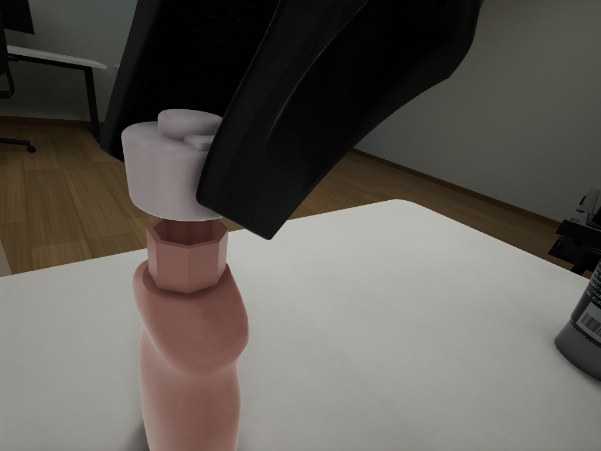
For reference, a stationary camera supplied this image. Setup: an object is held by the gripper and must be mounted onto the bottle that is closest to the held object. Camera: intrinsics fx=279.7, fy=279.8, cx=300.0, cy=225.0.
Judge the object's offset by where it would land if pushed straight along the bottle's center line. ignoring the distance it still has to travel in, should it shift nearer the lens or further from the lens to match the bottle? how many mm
further from the lens, 5 mm

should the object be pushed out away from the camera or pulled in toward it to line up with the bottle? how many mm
pushed out away from the camera, 5 mm

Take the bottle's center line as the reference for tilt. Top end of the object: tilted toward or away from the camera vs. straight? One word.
toward

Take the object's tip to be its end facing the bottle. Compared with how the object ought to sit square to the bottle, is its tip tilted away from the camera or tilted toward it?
Away from the camera

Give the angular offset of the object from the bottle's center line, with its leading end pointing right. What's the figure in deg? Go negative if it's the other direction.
2

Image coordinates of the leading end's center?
(193, 196)

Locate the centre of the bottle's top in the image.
(188, 228)

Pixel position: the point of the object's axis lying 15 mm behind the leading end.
(191, 131)

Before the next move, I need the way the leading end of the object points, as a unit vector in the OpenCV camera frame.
[-0.16, 0.86, 0.48]

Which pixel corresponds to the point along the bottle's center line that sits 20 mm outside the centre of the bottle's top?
(189, 153)

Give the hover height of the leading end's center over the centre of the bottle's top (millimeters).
11 mm

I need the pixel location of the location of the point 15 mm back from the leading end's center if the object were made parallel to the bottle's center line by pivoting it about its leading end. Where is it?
(194, 131)

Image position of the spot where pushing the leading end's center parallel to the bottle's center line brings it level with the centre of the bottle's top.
(192, 237)
